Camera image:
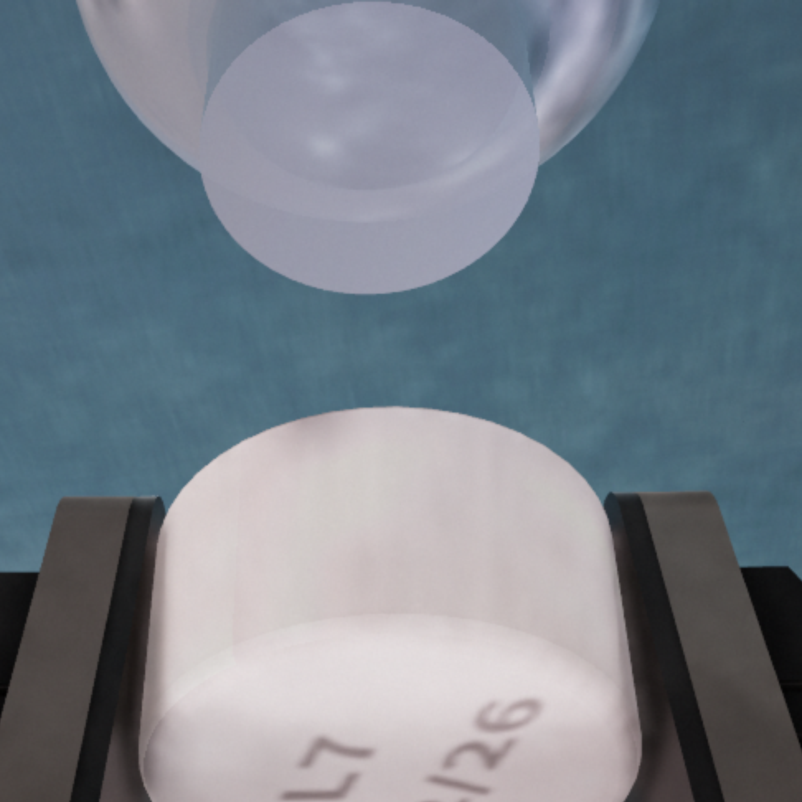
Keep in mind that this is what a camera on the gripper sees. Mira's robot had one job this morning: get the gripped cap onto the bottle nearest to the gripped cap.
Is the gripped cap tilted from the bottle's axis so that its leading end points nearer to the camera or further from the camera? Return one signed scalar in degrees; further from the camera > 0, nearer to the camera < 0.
-1
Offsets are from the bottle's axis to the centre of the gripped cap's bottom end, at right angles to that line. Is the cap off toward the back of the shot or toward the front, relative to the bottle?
Toward the back
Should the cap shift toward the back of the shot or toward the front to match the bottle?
Toward the front
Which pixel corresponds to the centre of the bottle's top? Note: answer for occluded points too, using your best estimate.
(369, 161)
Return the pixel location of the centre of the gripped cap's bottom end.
(383, 567)
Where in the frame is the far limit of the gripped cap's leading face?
(385, 695)
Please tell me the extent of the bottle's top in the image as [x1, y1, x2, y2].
[200, 5, 539, 293]
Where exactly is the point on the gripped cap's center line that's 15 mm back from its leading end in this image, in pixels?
(390, 749)
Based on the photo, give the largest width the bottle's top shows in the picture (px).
342 px
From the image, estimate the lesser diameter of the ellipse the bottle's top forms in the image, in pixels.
288 px
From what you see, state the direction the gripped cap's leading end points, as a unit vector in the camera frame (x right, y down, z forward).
[0.00, -0.73, 0.68]
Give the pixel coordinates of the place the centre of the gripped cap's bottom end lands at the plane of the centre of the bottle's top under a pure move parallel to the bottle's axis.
(377, 319)
